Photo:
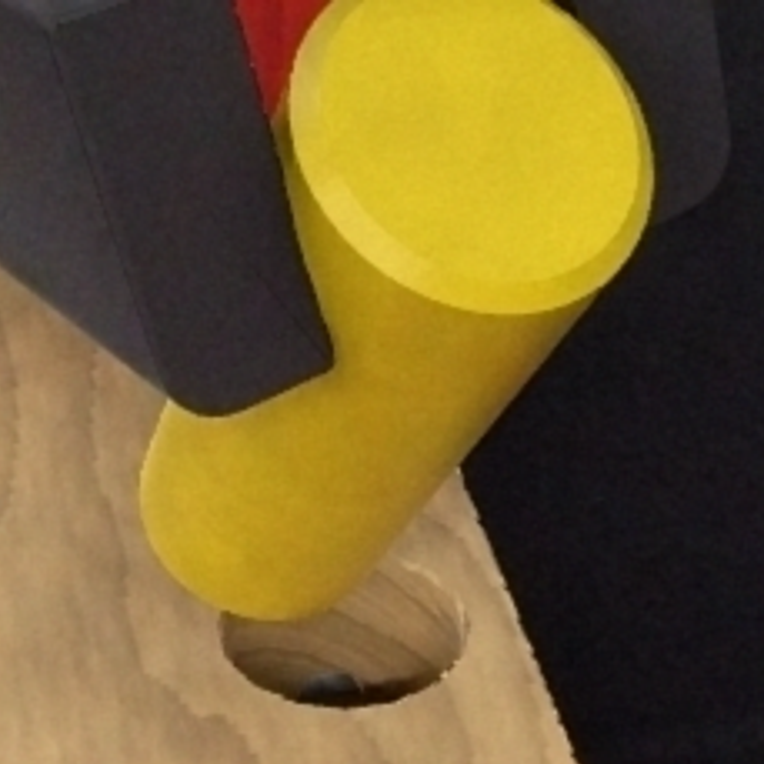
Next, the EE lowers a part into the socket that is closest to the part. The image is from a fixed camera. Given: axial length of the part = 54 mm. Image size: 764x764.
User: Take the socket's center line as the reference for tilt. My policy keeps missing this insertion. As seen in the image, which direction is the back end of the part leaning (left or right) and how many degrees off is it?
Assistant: Right, 11 degrees
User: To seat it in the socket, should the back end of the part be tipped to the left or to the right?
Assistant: left
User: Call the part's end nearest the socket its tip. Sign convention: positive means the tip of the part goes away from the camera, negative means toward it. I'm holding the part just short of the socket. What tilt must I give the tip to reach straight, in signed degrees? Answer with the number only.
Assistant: -35
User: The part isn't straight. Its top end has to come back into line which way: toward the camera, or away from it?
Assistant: away
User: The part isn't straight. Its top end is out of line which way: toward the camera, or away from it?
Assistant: toward
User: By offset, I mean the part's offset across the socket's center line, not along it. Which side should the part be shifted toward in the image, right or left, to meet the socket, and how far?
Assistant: Right, 5 mm
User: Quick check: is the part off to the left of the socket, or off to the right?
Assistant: It's off to the left.
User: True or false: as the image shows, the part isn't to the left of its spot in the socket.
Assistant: False
